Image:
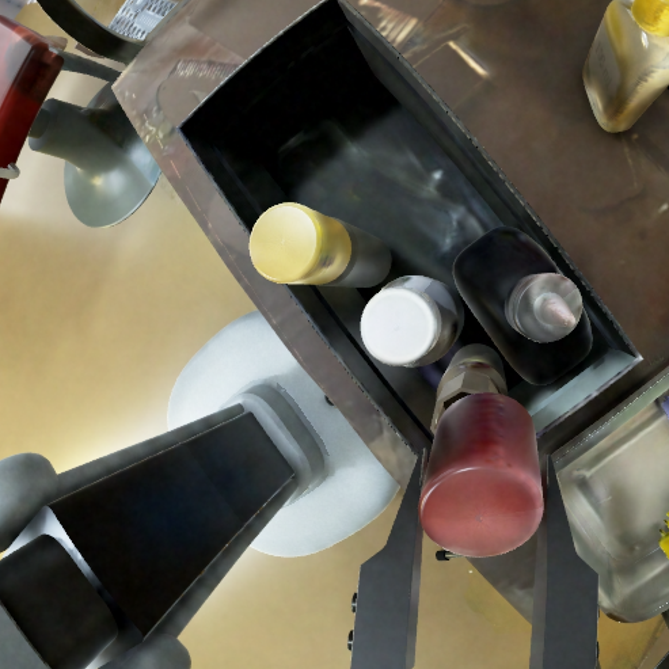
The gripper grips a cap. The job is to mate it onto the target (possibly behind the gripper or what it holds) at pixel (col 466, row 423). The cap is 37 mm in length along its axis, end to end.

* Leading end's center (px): [485, 437]
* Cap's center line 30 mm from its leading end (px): [484, 499]
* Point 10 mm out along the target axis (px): [465, 431]
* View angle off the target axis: 17°
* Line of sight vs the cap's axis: 32°
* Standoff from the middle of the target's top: 21.1 mm
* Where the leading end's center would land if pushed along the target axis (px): [485, 418]
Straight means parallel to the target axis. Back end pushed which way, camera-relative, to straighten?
Toward the camera.
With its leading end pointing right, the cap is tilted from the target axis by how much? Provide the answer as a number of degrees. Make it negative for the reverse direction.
-1
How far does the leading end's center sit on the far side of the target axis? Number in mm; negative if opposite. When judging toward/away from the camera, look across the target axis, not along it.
-2.3
